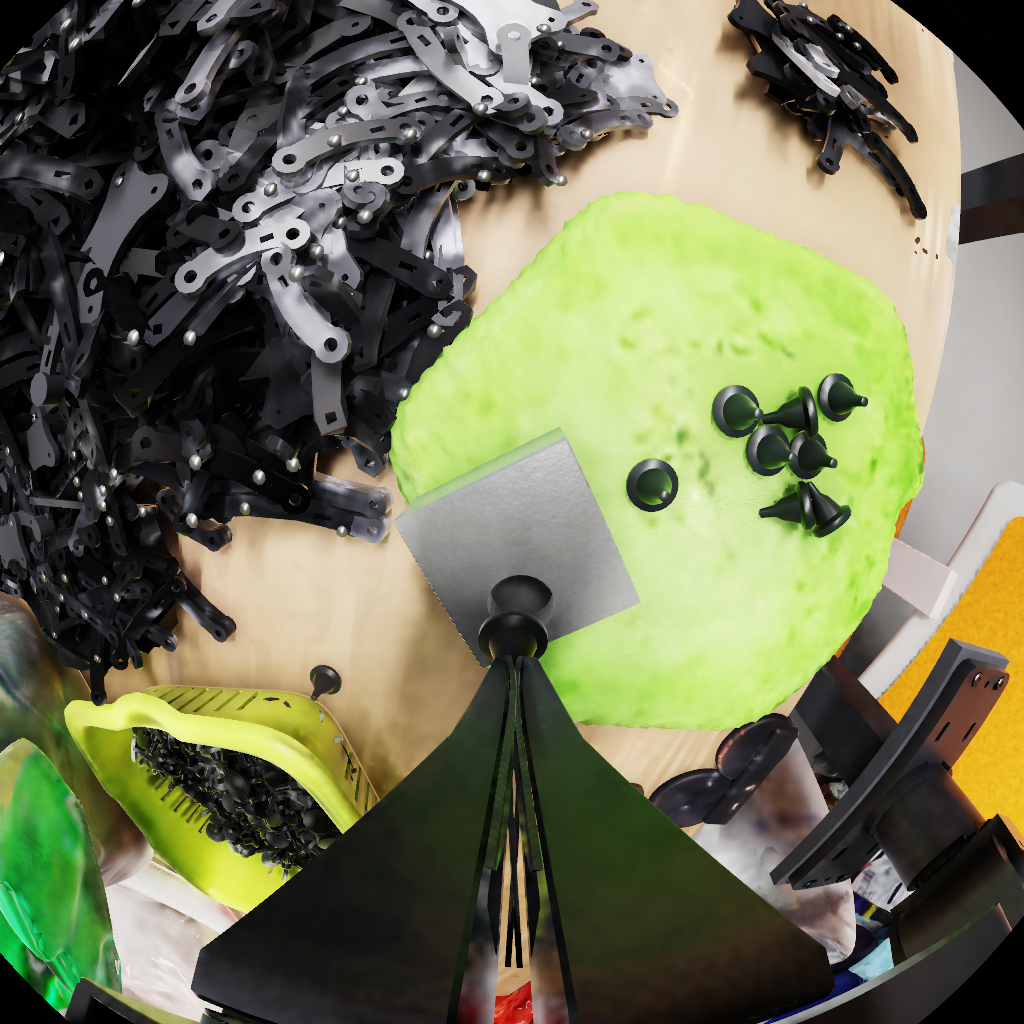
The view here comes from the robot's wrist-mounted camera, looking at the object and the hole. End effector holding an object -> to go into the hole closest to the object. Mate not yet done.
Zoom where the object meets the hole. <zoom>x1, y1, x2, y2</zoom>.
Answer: <zoom>460, 530, 630, 700</zoom>
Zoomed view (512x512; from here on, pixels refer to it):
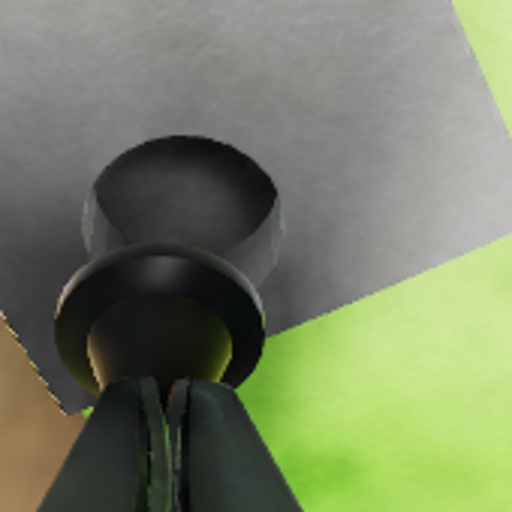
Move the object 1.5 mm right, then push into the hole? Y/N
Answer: No. Swing the object's rear end 9 deg towards the camera, pivoting on its leading end. Then make that move, and guide it straight in.
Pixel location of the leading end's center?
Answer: x=160, y=315
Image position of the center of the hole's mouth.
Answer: x=183, y=227
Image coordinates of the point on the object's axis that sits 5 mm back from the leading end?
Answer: x=158, y=358
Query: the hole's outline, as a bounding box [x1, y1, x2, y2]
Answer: [82, 135, 285, 314]
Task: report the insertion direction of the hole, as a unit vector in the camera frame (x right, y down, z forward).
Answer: [0.04, -0.28, 0.96]
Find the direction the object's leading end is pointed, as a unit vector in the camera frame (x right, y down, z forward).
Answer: [0.03, -0.43, 0.90]
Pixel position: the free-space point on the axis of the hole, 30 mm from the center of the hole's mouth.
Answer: x=175, y=433
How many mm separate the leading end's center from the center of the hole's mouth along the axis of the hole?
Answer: 14.5 mm
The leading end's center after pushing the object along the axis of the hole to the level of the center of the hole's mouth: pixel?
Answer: x=166, y=228
